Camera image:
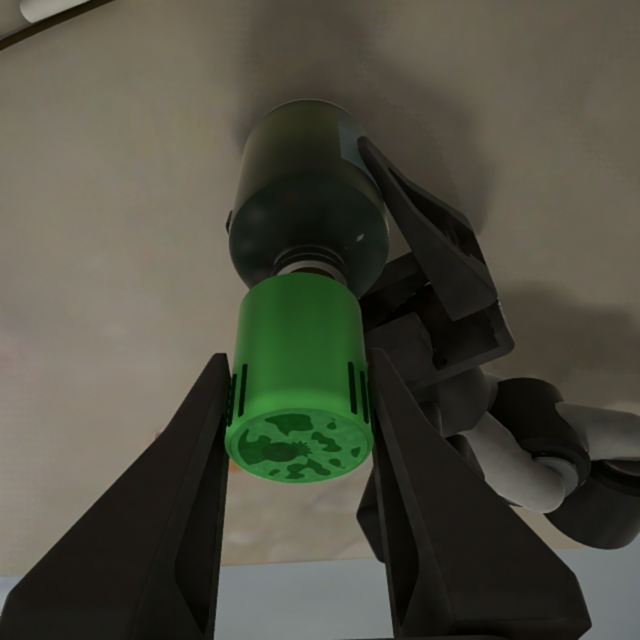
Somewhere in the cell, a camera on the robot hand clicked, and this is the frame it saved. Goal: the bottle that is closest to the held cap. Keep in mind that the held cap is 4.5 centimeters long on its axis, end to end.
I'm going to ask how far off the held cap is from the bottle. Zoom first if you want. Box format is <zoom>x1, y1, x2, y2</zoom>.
<zoom>100, 110, 430, 440</zoom>
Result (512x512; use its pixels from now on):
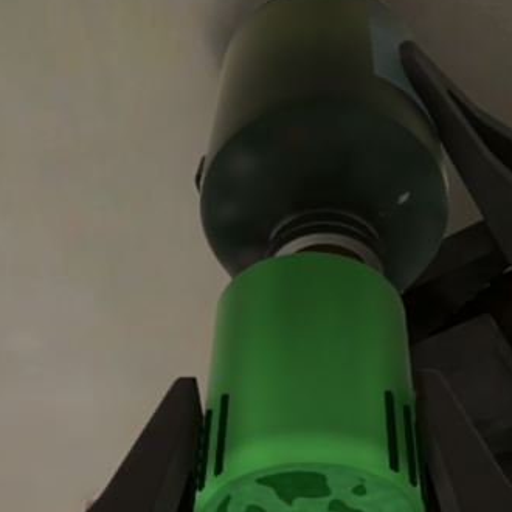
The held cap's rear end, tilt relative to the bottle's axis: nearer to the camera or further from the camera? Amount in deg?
5 degrees further
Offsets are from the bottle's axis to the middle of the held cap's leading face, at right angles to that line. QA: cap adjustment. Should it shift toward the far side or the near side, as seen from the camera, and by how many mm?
Far side, 9 mm
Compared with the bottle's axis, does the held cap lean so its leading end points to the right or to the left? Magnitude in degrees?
0 degrees
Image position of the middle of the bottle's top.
(324, 283)
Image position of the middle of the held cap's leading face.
(310, 321)
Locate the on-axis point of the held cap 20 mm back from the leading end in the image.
(309, 402)
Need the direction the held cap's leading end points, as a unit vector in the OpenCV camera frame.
[-0.02, -0.72, 0.70]
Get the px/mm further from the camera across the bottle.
3.6
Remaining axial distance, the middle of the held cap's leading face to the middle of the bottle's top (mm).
23 mm
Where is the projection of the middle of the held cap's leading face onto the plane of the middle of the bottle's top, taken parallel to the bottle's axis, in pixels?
(311, 250)
